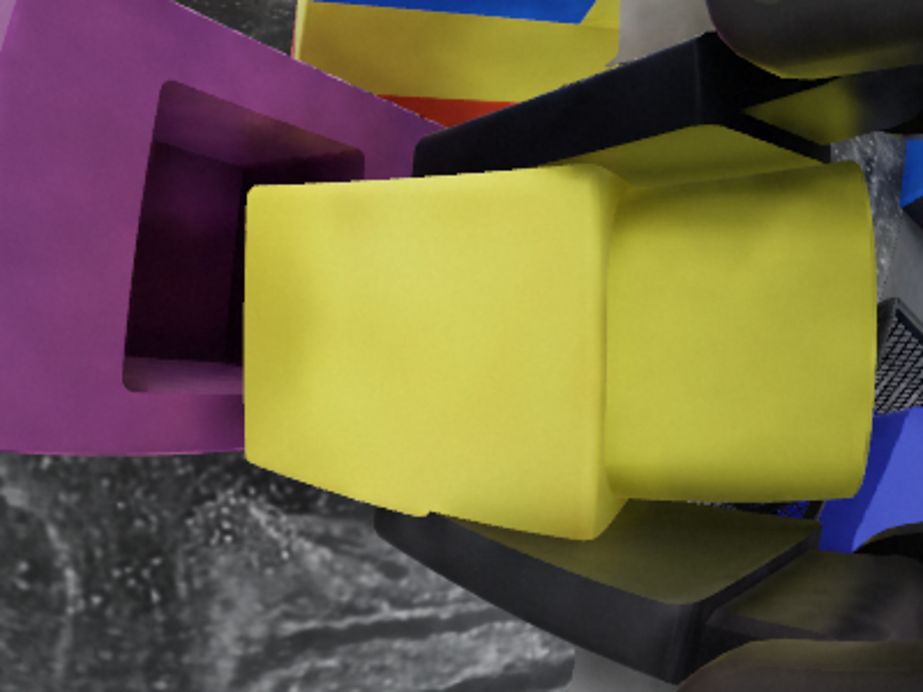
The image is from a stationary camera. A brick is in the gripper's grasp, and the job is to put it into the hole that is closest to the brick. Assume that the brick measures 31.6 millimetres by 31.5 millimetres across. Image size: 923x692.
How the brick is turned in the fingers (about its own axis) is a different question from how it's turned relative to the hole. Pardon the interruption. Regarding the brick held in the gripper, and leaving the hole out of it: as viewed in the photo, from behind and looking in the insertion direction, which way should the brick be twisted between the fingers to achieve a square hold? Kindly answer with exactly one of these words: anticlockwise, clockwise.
clockwise

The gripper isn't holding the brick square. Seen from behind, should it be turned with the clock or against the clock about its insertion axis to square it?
It should be turned with the clock.

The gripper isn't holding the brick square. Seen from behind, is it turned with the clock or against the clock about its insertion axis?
It's turned against the clock.

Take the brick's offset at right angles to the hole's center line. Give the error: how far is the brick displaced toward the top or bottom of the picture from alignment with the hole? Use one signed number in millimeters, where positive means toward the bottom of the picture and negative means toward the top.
+7.4 mm

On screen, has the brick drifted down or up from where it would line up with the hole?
Down

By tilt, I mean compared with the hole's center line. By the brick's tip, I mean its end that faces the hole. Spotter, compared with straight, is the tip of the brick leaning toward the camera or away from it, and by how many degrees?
Toward the camera, 3°

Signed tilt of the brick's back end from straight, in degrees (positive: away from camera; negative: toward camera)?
+3°

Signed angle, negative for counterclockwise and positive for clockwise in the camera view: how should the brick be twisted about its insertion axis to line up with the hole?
7°

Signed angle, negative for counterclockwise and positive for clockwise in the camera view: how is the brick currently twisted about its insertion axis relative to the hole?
-7°

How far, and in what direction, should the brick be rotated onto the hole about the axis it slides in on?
7 degrees clockwise

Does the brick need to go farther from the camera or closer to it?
Closer to the camera, by 9.0 mm.
